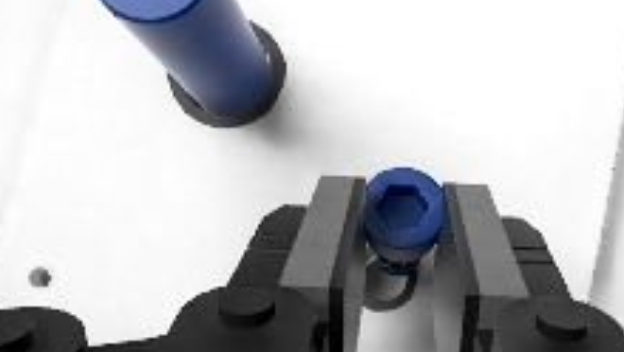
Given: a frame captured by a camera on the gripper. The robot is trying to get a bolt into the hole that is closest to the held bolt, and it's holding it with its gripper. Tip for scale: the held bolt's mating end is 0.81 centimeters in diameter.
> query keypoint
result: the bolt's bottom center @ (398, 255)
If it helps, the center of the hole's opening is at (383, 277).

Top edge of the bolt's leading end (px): (398, 234)
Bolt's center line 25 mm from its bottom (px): (402, 214)
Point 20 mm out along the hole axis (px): (381, 272)
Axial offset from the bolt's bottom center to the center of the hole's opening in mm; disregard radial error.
Unclear when looking along the axis: about 0 to 10 mm. A side view would help.
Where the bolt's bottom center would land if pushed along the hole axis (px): (398, 256)
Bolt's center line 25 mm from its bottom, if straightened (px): (400, 243)
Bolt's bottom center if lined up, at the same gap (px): (383, 277)
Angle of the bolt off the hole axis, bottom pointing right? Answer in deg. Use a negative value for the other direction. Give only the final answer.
-1
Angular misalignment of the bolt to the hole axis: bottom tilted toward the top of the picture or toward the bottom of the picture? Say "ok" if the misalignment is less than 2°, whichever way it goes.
Down
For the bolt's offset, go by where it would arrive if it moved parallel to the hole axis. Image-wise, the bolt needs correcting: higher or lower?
Lower
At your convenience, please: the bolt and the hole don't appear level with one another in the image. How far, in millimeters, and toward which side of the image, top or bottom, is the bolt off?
Toward the top, 3.9 mm
